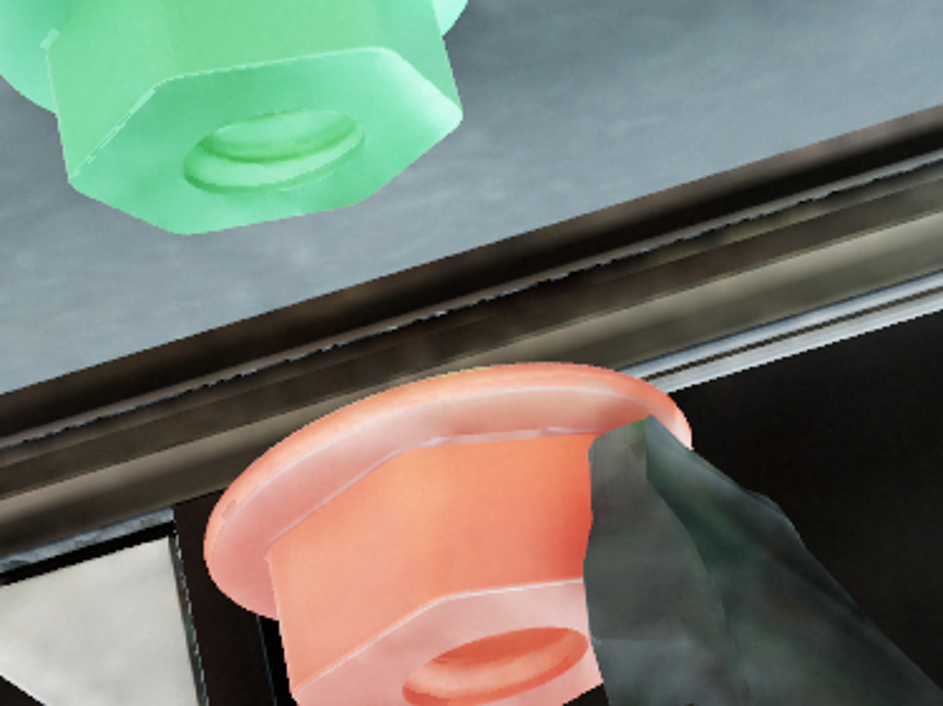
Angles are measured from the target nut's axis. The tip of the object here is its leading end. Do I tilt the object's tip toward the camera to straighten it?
Yes.
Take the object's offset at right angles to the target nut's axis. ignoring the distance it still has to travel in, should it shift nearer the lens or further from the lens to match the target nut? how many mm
nearer the lens, 11.7 mm
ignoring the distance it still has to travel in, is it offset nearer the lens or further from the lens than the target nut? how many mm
further from the lens, 11.7 mm
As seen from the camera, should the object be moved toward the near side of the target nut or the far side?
near
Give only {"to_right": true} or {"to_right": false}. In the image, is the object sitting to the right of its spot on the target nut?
{"to_right": true}
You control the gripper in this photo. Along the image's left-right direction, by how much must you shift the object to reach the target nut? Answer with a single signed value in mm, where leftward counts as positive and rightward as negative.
+6.2 mm
